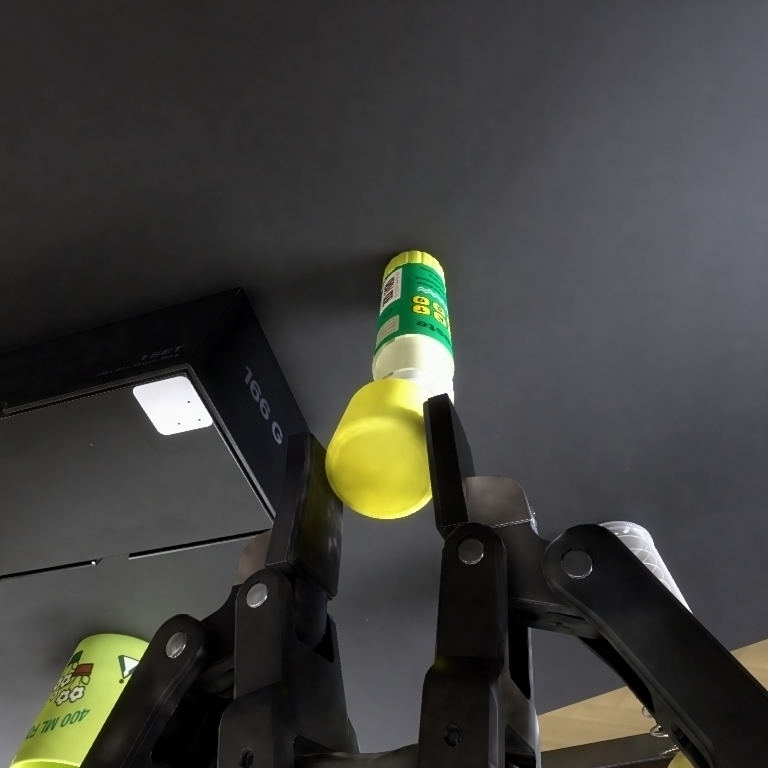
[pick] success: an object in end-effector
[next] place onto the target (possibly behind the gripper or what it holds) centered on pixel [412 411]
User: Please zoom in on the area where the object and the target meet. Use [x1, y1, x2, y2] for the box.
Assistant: [350, 360, 560, 570]
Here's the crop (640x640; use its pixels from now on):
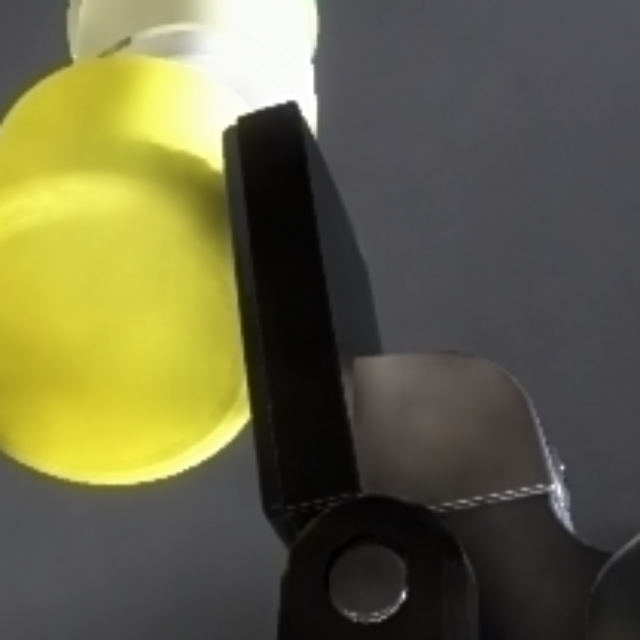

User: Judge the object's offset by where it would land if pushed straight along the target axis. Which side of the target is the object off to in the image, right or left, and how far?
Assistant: Left, 6 mm

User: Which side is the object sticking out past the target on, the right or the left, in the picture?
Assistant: left

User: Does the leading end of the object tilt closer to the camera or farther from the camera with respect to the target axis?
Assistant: farther

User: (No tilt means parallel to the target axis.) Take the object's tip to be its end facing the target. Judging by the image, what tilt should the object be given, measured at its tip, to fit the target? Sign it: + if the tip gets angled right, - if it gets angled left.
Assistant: -5.0°

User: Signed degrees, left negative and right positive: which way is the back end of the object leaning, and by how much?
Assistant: -5.0°

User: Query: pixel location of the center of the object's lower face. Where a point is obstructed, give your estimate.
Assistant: (134,196)

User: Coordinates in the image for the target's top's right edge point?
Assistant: (310,160)

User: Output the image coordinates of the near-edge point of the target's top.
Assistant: (195,56)

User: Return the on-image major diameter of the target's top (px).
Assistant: 235 px

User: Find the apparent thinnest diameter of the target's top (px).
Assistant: 188 px

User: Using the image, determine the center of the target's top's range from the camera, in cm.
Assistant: 16.8 cm

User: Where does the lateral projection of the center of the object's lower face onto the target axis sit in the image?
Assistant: (190,197)

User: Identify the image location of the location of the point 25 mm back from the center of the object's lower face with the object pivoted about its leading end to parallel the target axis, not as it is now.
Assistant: (124,369)

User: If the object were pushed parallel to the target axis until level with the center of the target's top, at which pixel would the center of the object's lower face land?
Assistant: (136,155)

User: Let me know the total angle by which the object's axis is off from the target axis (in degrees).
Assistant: 13.5°
